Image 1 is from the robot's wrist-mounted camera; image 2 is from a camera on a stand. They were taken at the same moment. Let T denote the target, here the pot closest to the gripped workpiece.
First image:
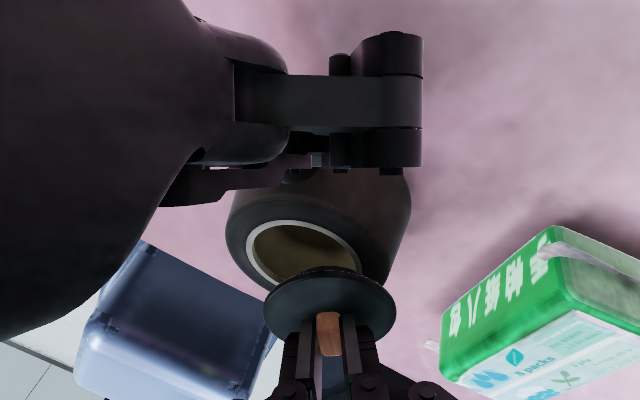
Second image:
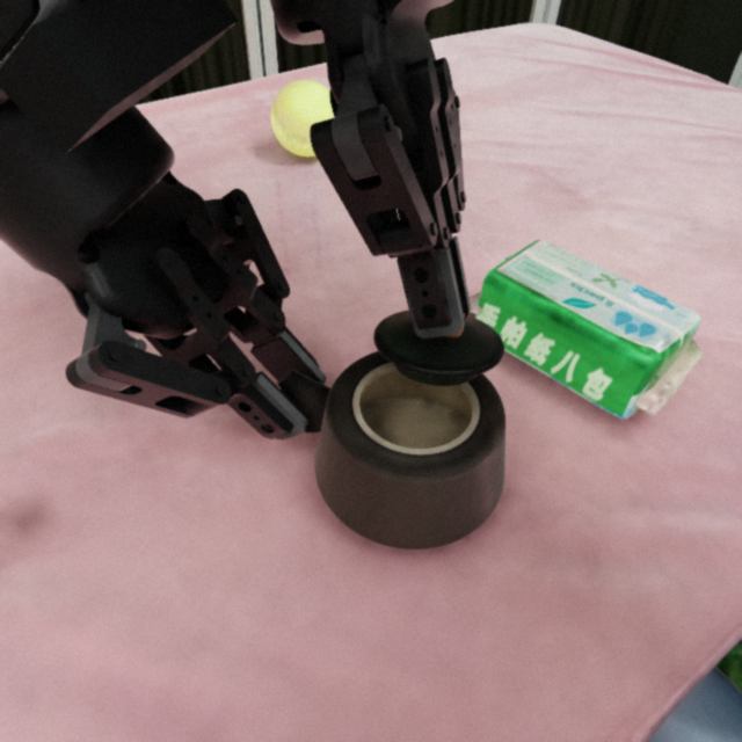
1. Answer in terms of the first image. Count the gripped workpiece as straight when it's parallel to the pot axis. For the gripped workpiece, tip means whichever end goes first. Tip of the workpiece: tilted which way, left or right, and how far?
12° to the left
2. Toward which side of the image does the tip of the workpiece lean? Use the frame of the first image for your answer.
Left
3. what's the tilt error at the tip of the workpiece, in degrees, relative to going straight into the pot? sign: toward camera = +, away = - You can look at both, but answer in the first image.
-5°
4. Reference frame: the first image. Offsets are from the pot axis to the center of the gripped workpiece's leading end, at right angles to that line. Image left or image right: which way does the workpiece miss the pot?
Image right
